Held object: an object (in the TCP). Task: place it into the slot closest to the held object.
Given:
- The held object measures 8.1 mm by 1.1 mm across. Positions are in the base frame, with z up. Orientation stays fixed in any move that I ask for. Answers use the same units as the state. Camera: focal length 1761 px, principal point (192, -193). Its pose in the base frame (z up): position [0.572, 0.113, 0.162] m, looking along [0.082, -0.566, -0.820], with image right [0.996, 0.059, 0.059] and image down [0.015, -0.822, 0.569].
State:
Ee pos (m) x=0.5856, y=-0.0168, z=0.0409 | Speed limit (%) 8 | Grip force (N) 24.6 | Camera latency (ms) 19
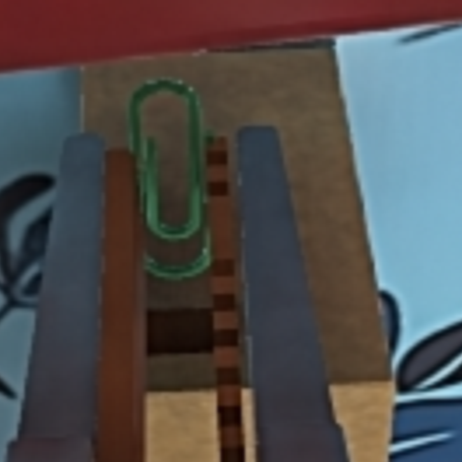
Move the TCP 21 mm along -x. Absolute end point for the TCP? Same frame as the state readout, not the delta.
x=0.5646, y=-0.0168, z=0.0409
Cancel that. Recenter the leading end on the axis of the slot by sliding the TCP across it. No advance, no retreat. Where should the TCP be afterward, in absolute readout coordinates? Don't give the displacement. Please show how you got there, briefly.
Now at x=0.5856, y=-0.0168, z=0.0409
Move by x=0.0003, y=0.0000, z=0.0019
x: 0.5856 + 0.0003 = 0.5859
y: -0.0168 + 0.0000 = -0.0168
z: 0.0409 + 0.0019 = 0.0428
Answer: x=0.5859, y=-0.0168, z=0.0428
